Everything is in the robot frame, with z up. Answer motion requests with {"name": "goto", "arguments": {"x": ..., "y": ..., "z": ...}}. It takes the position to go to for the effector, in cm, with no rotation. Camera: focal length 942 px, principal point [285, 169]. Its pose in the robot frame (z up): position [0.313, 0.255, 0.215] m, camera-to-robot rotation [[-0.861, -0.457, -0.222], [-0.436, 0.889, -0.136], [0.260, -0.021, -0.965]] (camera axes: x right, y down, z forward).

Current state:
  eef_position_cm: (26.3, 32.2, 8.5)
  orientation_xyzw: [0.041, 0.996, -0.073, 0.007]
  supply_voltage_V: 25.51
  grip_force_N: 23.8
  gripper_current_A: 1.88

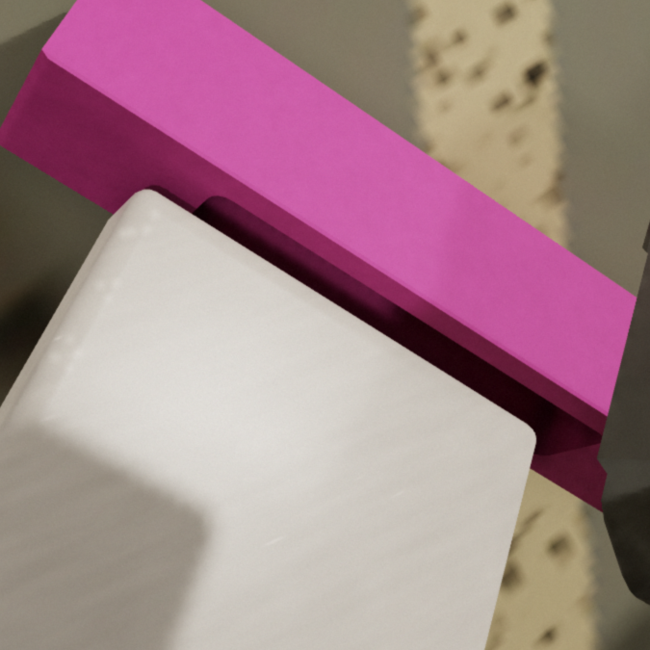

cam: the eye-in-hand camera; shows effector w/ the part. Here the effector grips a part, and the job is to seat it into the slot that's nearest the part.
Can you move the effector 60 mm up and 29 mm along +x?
{"name": "goto", "arguments": {"x": 29.2, "y": 32.2, "z": 14.5}}

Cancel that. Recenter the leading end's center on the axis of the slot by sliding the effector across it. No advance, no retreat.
{"name": "goto", "arguments": {"x": 25.1, "y": 32.2, "z": 8.6}}
